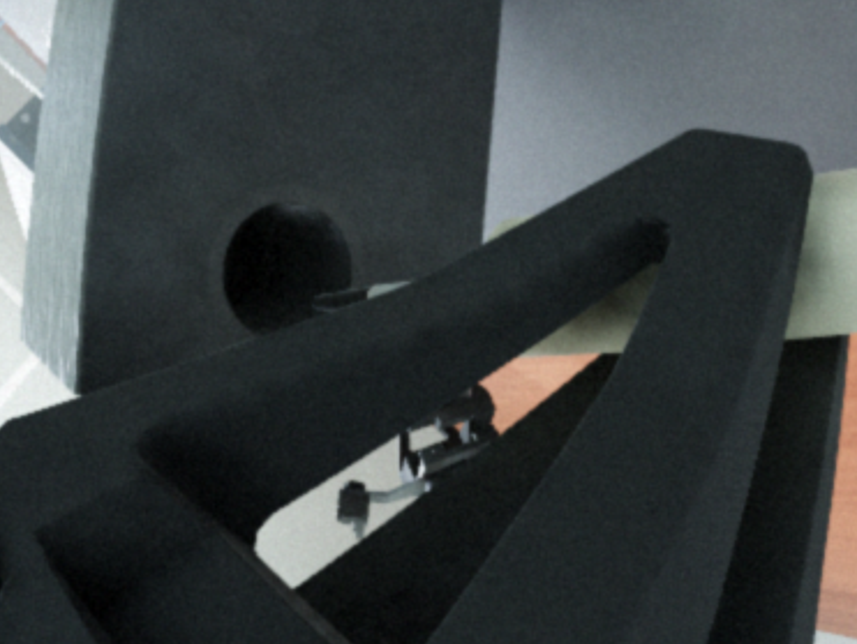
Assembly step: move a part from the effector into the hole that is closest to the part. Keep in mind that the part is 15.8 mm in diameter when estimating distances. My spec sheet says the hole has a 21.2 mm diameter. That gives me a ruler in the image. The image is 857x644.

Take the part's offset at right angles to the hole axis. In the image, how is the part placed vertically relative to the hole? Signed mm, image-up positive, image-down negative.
-3.3 mm
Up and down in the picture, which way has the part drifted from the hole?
Down
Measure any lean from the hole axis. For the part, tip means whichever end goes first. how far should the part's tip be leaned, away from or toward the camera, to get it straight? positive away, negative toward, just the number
+19°
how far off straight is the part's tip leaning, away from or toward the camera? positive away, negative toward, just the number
-19°
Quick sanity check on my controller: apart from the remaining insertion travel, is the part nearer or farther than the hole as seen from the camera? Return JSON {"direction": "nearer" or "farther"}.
{"direction": "nearer"}
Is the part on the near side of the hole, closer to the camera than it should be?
Yes
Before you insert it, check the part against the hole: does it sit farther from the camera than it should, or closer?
Closer
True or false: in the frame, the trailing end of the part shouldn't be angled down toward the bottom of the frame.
False
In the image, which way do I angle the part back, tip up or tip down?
Tip up
